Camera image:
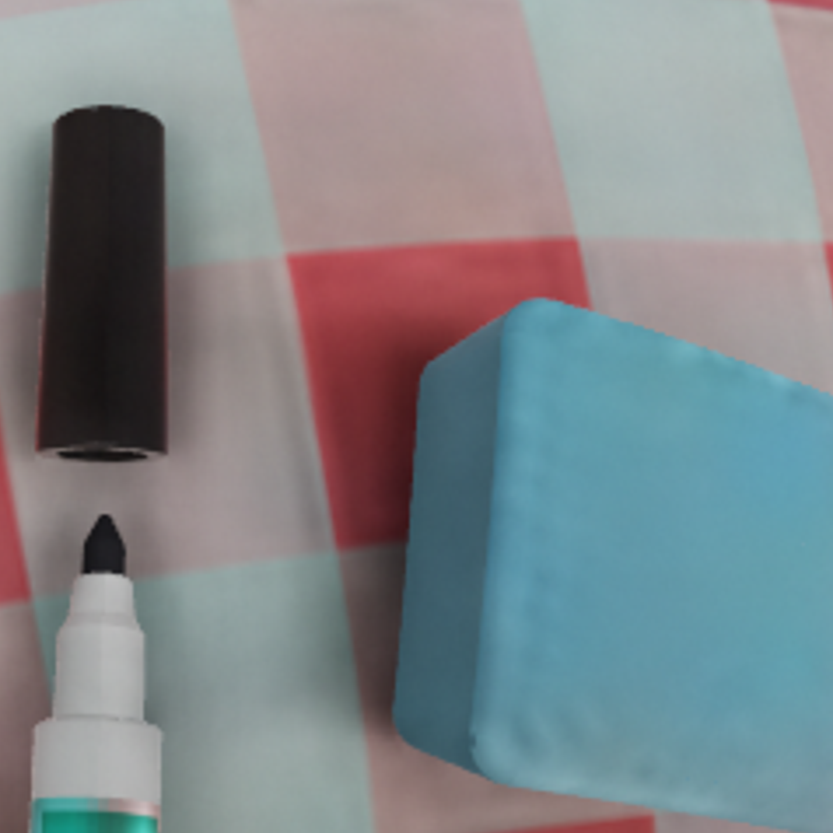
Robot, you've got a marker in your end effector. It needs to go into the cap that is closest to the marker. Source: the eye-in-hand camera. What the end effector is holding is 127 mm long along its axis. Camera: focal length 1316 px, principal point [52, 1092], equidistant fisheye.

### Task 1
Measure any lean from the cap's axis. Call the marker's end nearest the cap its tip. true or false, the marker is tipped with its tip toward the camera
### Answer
false
